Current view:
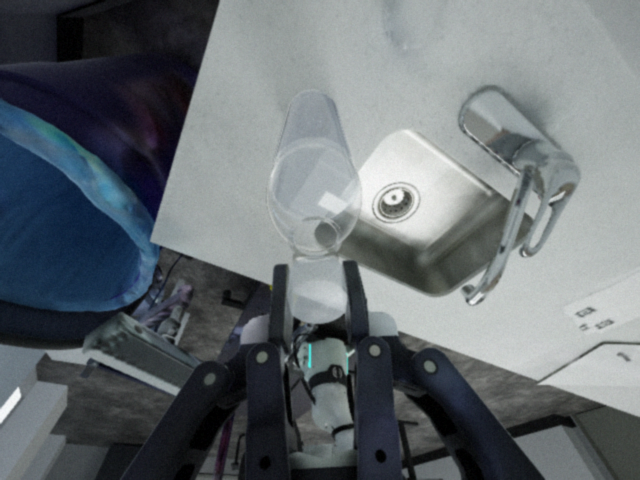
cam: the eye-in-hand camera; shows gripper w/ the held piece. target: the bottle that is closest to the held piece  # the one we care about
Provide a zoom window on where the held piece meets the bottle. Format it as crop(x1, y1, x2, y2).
crop(230, 190, 400, 360)
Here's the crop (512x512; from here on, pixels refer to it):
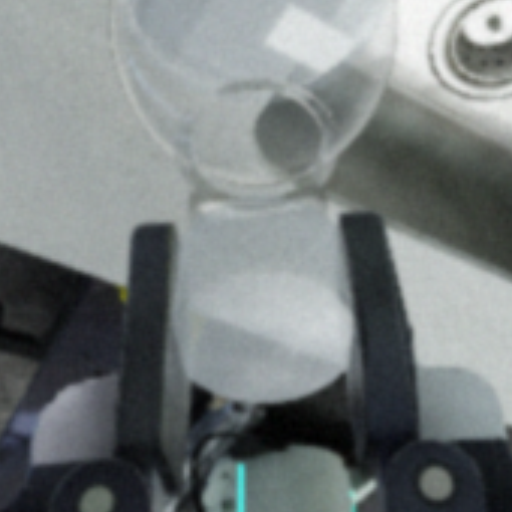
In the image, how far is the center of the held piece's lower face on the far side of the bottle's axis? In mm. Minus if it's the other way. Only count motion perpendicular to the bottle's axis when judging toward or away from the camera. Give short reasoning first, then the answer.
Leading end at (262, 264), bottle at (256, 152)
Gap along the axis ≈ 29.8 mm
Pushed straight on, it lands at (259, 153)
Its miss has a component of 1.0 px farther from the camera
Scale that way ≈ 3.81 px/mm
Offset = 1.0 / 3.81 = 0.3 mm
Answer: +0.3
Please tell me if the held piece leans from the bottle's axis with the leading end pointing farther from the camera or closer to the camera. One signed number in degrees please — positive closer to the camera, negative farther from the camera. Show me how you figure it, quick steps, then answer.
If it were straight, the held piece would be seen about 48° from end-on
It's seen about 41° from end-on
Its tail end leans 48 - 41 = 7° closer to the camera, so its leading end points farther from the camera
Answer: -7
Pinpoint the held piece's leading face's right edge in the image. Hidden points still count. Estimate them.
(348, 262)
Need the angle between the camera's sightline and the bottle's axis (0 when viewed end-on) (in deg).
40
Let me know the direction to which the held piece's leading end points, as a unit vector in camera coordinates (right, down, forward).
[-0.03, -0.54, 0.84]
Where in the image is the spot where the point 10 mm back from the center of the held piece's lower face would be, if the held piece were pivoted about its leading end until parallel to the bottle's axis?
(263, 311)
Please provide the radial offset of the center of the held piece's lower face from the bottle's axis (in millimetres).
0.6
